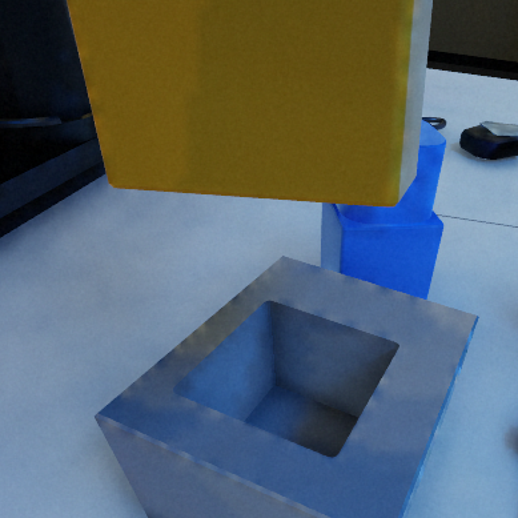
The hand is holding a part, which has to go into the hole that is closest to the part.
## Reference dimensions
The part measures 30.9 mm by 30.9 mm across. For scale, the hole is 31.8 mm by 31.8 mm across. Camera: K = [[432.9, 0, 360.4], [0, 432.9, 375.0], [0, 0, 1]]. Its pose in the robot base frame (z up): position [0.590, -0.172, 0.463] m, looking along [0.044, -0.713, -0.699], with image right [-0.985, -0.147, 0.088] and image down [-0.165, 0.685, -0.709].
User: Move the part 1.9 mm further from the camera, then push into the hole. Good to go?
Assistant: Not yet. Tilt the part's top 15 degrees nearer to the camera, pivoting on its lower end. Twist it 12 degrees clockwise, as seen from its top. Then make that move, and slide it straight in.
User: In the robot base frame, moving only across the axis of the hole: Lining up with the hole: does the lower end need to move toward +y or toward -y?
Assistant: -y
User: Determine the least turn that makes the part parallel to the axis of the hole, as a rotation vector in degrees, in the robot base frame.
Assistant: [-14, -5, 0]
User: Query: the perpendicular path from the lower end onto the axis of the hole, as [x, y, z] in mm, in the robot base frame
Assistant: [0.6, -1.8, 0.0]
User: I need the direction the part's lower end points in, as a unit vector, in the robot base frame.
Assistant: [-0.08, 0.24, -0.97]
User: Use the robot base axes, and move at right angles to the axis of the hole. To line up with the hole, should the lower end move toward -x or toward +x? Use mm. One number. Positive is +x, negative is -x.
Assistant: 0.6
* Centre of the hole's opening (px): (295, 365)
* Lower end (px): (291, 182)
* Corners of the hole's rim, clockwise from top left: (169, 391), (267, 299), (401, 344), (335, 459)
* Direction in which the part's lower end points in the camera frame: [-0.04, 0.87, 0.50]
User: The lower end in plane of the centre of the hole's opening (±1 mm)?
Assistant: No
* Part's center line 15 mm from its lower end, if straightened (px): (287, 38)
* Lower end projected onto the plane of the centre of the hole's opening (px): (295, 372)
